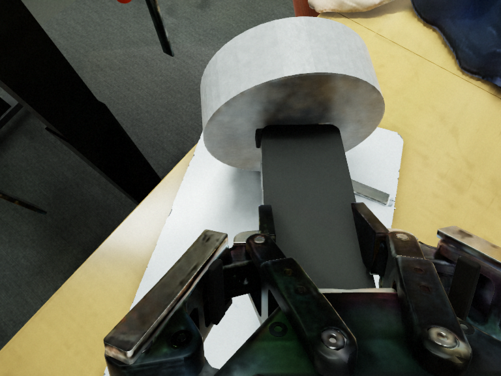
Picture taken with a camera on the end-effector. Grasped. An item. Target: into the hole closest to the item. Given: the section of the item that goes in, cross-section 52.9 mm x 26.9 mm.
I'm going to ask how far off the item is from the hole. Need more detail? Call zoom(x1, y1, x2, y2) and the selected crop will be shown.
zoom(140, 40, 390, 290)
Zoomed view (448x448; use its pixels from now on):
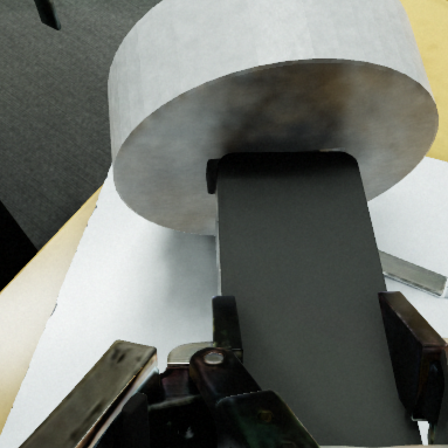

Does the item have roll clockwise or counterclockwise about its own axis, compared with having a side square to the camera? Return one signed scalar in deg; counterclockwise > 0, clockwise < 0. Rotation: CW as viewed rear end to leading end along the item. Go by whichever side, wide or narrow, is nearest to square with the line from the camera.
-12

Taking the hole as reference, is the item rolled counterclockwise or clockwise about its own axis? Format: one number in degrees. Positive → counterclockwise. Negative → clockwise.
0

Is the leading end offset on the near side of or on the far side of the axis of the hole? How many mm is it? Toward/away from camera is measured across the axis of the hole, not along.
Near side, 6 mm

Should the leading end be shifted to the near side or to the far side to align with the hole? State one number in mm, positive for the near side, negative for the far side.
-6

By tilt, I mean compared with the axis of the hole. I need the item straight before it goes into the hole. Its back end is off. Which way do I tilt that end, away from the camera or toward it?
Away from the camera.

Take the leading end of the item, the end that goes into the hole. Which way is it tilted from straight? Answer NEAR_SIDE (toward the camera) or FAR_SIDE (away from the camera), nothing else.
FAR_SIDE

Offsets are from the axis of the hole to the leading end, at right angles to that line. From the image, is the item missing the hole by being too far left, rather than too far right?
No
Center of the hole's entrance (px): (272, 172)
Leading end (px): (281, 174)
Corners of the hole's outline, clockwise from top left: (206, 159), (346, 146), (329, 183), (204, 194)
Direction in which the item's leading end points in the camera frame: [-0.01, -0.85, 0.53]
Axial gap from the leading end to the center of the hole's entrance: 5 mm
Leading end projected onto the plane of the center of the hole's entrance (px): (279, 163)
